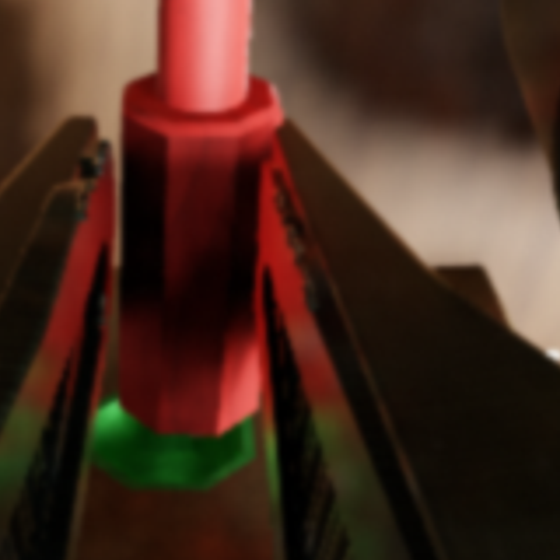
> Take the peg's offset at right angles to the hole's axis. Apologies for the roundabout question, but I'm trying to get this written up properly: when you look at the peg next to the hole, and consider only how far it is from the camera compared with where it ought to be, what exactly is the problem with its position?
It's too close to the camera
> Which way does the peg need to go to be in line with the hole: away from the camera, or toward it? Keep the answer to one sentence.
It needs to go away from the camera.
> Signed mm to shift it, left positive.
2 mm
